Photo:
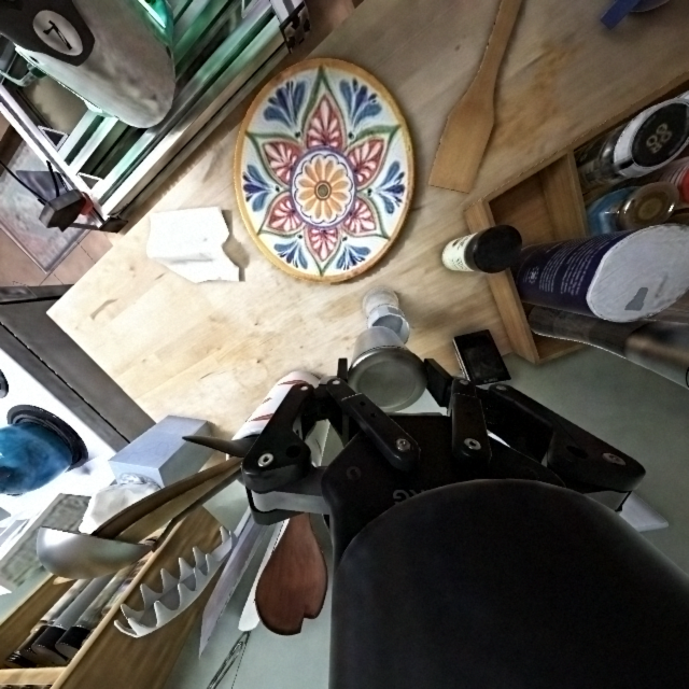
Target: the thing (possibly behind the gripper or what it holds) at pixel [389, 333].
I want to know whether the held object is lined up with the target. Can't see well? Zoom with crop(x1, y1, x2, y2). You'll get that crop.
crop(310, 280, 430, 400)
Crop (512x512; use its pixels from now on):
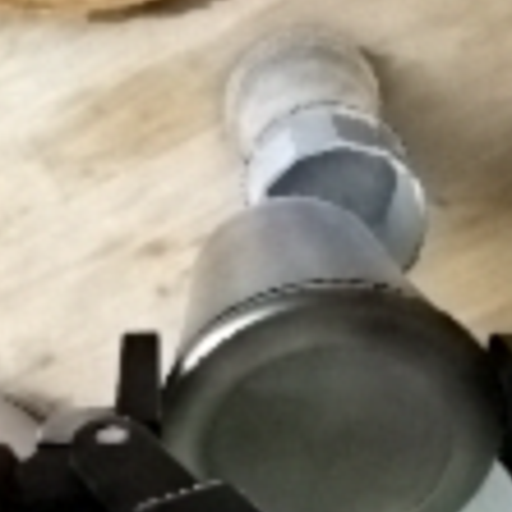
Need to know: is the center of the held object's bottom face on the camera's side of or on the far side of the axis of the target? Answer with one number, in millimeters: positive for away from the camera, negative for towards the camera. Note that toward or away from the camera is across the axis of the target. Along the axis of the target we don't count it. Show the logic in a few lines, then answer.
Leading end at x=286, y=283, target at x=339, y=226
Gap along the axis ≈ 4.4 mm
Pushed straight on, it lands at x=285, y=277
Its miss has a component of 39.3 px away from the camera
Scale that way ≈ 3.76 px/mm
Offset = 39.3 / 3.76 = 10.5 mm
Answer: +10.5
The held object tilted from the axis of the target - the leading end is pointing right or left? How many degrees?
left, 3 deg
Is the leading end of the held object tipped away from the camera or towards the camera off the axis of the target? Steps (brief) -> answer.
If it were straight, the held object would be seen about 21° from end-on
It's seen about 30° from end-on
Its tail end leans 30 - 21 = 9° away from the camera, so its leading end points towards the camera
Answer: towards
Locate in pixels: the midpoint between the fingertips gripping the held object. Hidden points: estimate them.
x=313, y=365
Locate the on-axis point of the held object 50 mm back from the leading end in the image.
x=318, y=406
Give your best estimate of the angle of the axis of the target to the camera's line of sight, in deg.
18 deg
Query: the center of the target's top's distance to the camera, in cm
21.7 cm
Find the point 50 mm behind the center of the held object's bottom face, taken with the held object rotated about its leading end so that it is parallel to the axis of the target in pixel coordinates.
x=297, y=376
